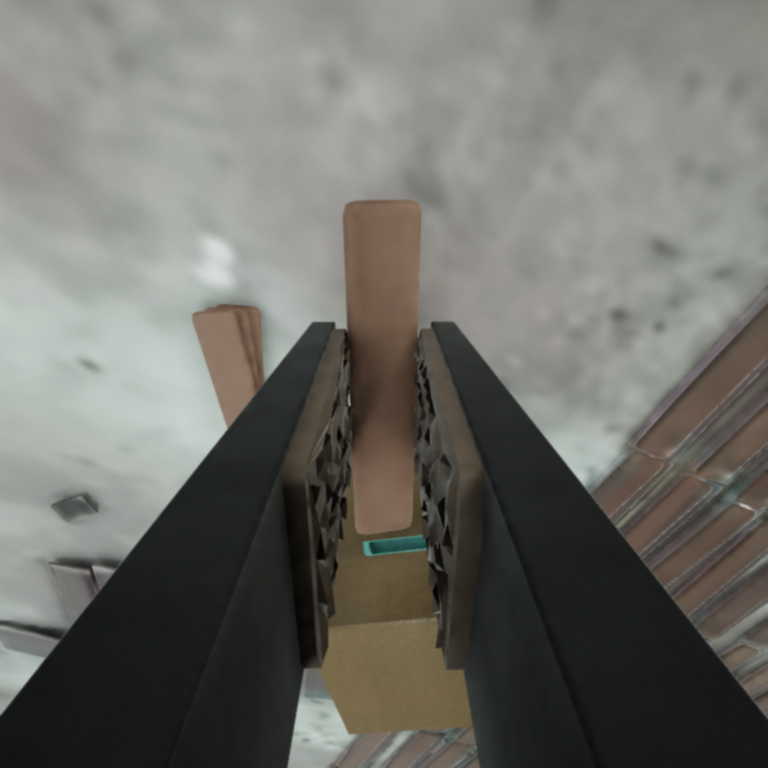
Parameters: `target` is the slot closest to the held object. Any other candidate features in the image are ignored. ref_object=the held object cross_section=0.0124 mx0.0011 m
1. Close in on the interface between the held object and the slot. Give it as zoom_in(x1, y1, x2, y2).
zoom_in(200, 280, 570, 650)
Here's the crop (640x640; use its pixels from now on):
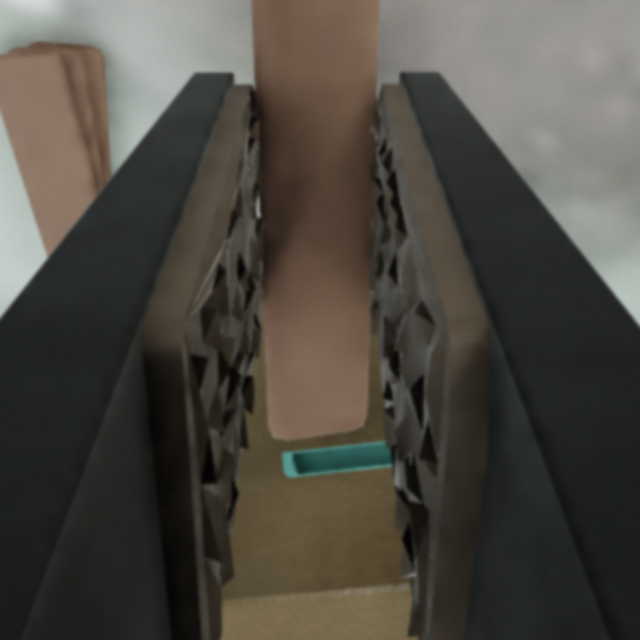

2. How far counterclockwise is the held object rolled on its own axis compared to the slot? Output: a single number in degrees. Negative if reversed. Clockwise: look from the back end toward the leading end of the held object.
13.1

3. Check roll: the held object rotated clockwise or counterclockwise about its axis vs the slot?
counterclockwise

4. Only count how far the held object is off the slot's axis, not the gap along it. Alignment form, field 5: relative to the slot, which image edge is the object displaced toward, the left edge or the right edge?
Left edge

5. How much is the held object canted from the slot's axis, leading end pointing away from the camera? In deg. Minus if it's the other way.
-3.0

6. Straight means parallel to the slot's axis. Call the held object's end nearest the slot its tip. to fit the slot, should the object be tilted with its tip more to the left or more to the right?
right

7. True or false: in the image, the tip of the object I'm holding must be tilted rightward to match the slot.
True

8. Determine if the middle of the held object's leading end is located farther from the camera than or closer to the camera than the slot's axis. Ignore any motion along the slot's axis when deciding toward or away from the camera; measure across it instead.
closer

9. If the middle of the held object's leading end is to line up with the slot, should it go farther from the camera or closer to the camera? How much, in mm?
4.5 mm farther

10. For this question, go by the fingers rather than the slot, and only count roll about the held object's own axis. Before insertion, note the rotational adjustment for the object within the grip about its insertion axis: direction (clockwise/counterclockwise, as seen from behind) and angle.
Clockwise, 11.3°

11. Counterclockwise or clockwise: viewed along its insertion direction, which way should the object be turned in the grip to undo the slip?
It should be turned clockwise in the grip.

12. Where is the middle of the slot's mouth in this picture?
(345, 458)

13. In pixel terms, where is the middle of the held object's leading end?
(319, 435)

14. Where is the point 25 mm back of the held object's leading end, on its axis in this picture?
(318, 260)

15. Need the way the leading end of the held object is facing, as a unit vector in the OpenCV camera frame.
[0.00, 0.91, 0.42]

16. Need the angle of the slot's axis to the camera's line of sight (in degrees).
41.0

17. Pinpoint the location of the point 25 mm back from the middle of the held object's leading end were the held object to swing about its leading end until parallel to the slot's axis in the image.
(276, 274)

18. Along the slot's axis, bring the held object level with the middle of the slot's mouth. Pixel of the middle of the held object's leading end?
(333, 490)

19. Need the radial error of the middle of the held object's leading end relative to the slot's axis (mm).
5.2
